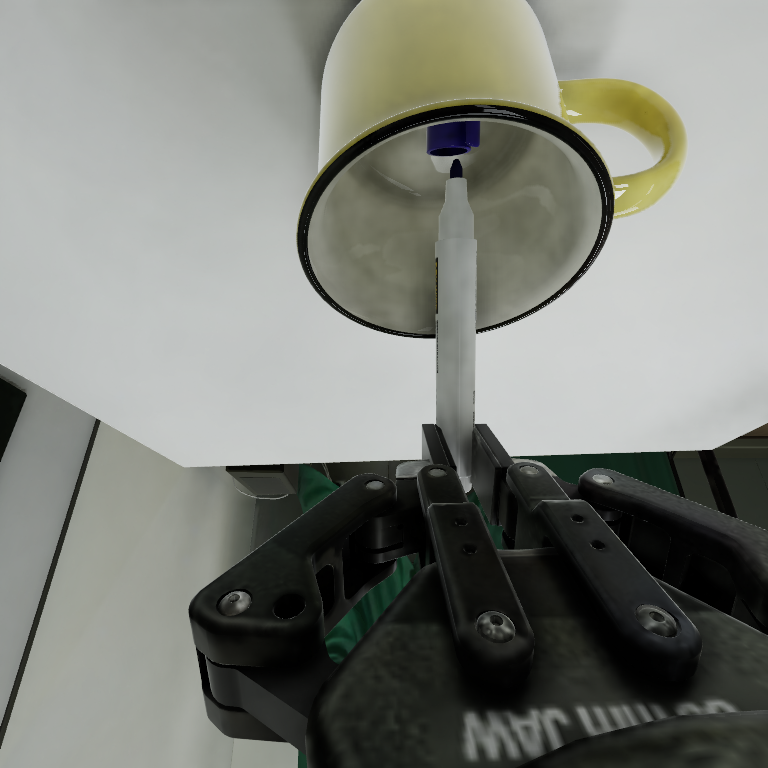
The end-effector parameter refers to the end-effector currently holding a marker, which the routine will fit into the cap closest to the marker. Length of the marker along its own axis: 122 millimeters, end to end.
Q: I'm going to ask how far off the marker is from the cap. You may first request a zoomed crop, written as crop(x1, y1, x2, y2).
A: crop(370, 140, 490, 260)
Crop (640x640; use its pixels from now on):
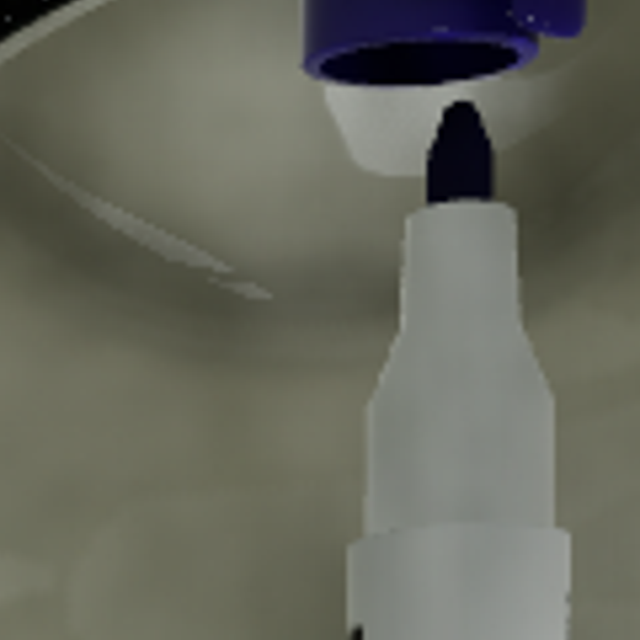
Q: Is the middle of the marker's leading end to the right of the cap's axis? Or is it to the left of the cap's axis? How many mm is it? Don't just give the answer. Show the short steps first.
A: Leading end at (460, 99), cap at (419, 63)
Gap along the axis ≈ 2.4 mm
Pushed straight in, it lands at (461, 60)
Its miss has a component of 42.4 px to the right
Scale that way ≈ 15.32 px/mm
Offset = 42.4 / 15.32 = 2.8 mm
Answer: 2.8 mm right
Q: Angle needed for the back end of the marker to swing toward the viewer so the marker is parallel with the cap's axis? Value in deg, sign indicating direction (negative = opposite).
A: -9
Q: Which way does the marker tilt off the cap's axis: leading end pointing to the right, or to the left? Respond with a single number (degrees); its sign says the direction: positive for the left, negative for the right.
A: 1
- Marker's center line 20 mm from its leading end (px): (459, 413)
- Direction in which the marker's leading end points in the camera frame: [-0.02, -0.99, -0.13]
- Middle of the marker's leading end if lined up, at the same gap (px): (418, 102)
